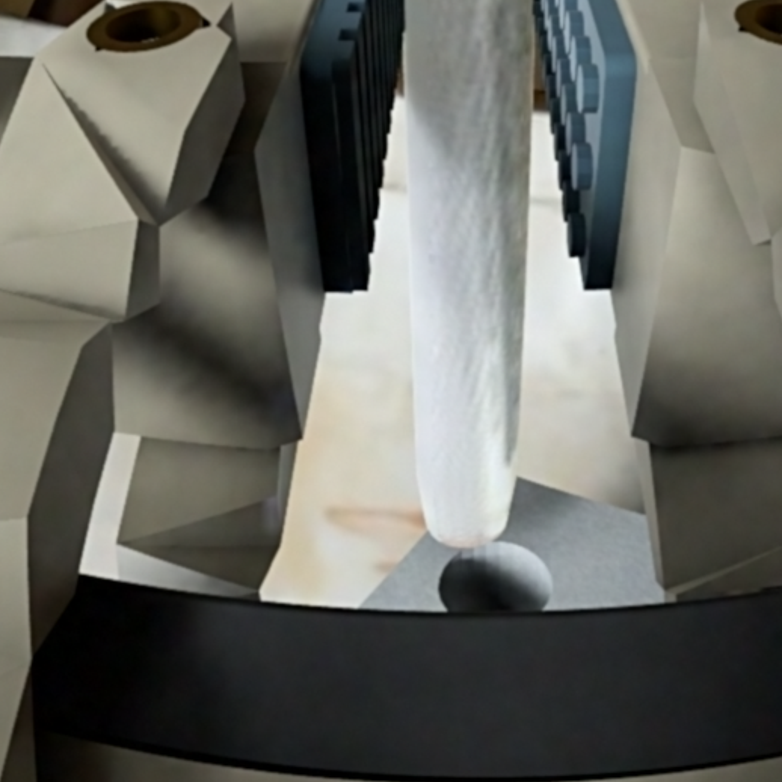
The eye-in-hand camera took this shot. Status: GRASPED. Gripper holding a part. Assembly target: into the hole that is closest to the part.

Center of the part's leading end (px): (465, 521)
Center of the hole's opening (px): (493, 583)
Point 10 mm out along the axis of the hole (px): (494, 543)
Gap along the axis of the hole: 0.8 cm
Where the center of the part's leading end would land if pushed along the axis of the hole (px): (465, 552)
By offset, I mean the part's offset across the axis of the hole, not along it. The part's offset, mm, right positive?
-4 mm
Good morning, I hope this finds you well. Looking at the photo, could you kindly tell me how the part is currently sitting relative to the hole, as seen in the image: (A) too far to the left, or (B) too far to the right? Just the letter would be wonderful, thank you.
A
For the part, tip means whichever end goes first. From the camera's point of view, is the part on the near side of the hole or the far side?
The far side.
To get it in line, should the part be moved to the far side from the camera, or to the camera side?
To the camera side, 7 mm.
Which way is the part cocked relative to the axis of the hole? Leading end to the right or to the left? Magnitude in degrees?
Left, 1 degree
